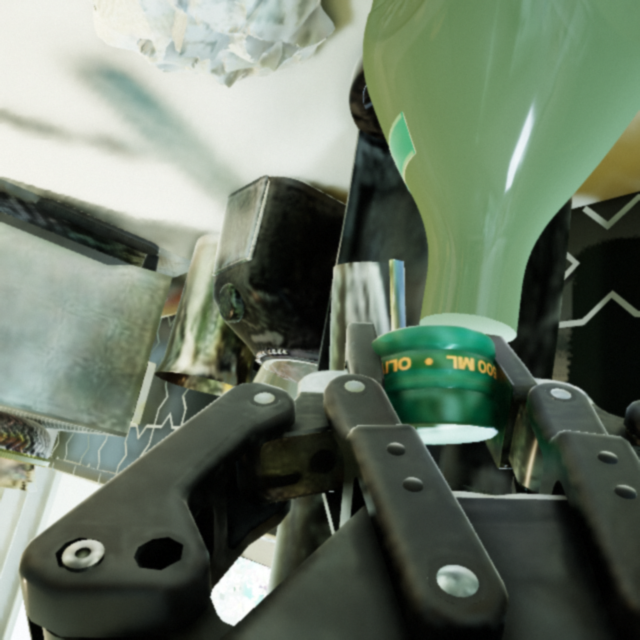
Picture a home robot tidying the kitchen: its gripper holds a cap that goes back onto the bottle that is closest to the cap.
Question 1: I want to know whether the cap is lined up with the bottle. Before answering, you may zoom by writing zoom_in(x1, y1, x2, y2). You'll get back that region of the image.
zoom_in(330, 200, 610, 480)
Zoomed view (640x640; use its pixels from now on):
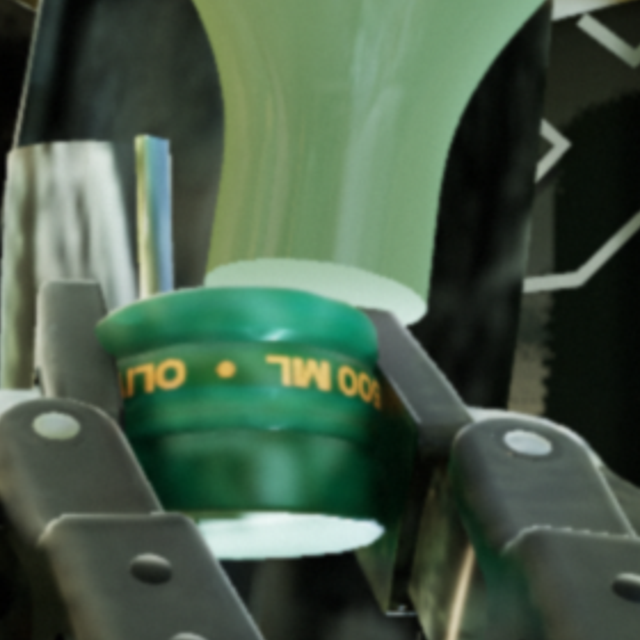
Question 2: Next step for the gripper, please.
Swing the cap's rear end 10° to the left, pivoting on its leading end. Move the cap 8.5 mm to the right and 7.1 mm further from the camera. Then guide it straight on.
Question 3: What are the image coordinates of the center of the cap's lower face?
(230, 328)
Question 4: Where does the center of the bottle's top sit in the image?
(312, 297)
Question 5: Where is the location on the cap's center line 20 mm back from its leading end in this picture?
(237, 507)
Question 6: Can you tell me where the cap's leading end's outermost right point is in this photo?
(375, 325)
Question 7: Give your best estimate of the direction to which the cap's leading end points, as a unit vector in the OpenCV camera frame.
[0.03, -0.94, 0.35]
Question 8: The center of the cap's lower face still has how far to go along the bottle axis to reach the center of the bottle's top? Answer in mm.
7.2 mm
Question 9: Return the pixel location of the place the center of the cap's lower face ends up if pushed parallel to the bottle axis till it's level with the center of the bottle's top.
(240, 267)
